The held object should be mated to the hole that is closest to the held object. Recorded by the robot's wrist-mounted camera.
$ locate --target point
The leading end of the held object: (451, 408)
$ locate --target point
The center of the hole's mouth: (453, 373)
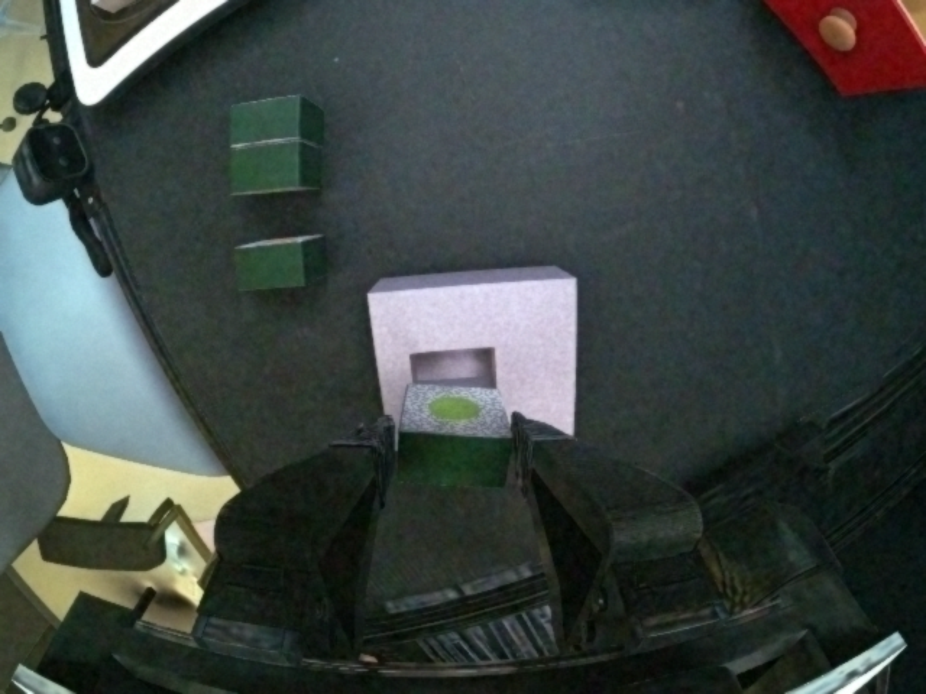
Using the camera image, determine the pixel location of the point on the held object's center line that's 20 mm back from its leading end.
(452, 434)
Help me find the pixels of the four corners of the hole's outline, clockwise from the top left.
(409, 353), (494, 346), (497, 393), (414, 399)
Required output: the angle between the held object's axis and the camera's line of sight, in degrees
28
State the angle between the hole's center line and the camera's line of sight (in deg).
22
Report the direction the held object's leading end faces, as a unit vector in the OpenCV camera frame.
[-0.04, -0.34, 0.94]
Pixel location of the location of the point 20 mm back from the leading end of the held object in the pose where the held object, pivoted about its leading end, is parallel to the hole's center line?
(451, 433)
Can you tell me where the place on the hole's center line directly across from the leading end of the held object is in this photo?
(455, 400)
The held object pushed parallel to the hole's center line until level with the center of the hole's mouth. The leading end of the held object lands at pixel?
(450, 380)
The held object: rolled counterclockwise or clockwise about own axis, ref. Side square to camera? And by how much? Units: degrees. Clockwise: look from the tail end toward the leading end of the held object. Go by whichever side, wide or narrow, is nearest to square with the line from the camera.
6° clockwise
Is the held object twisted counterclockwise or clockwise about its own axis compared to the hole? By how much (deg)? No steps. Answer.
9° clockwise
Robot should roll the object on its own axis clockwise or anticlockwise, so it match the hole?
anticlockwise
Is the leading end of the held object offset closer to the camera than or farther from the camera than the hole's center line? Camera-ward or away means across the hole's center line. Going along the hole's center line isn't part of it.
Farther
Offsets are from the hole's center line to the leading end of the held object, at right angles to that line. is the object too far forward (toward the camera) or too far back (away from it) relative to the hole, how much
too far back, 3.5 mm
